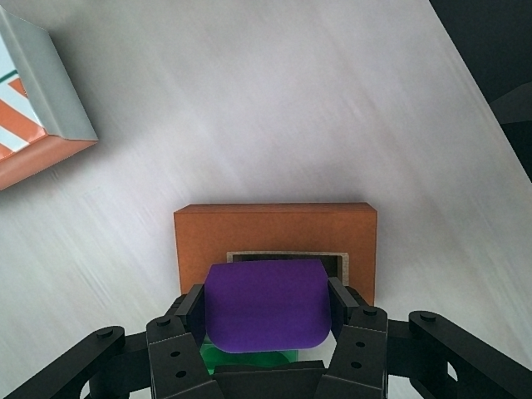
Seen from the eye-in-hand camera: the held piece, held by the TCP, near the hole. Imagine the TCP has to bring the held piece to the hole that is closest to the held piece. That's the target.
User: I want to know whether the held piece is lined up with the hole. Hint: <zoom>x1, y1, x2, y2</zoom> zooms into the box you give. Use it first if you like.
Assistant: <zoom>160, 160, 390, 390</zoom>
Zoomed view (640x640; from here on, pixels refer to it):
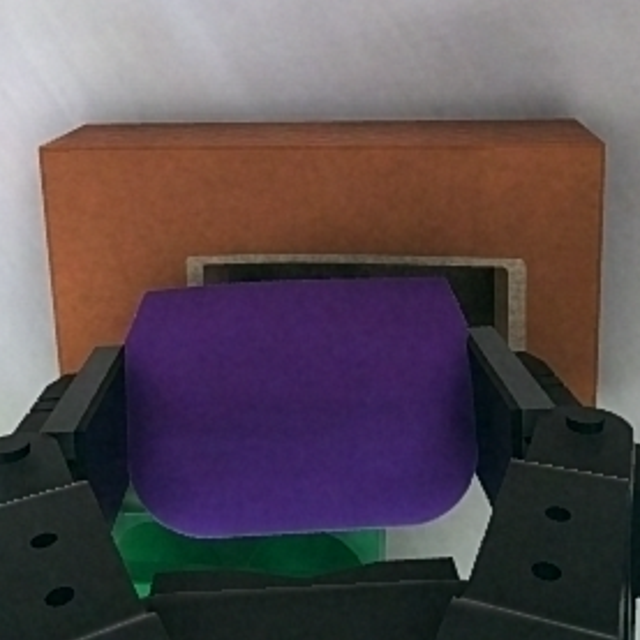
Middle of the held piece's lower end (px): (298, 346)
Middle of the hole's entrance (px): (353, 336)
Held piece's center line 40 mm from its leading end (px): (304, 480)
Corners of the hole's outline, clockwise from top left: (201, 260), (509, 265), (507, 413), (209, 402)
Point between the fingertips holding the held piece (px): (297, 389)
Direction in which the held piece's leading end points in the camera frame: [-0.02, -0.24, 0.97]
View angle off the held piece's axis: 31°
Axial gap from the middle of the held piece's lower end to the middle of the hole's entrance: 5.1 mm
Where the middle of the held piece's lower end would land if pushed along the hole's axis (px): (301, 335)
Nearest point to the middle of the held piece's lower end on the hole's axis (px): (352, 347)
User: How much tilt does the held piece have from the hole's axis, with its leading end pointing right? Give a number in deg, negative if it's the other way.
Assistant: -9
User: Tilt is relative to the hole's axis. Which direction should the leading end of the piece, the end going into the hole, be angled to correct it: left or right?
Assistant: right
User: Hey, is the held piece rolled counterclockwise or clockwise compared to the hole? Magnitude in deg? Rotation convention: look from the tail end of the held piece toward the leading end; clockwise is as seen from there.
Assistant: 0°
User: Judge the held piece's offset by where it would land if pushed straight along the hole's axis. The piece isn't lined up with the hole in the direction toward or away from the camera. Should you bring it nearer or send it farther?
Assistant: Nearer
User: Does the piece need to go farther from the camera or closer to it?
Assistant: Closer to the camera, by 2.4 mm.
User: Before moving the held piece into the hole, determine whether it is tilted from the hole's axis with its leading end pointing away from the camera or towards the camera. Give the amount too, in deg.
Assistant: Towards, 2°
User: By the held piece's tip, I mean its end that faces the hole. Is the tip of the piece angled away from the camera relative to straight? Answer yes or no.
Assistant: no
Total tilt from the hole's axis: 9°
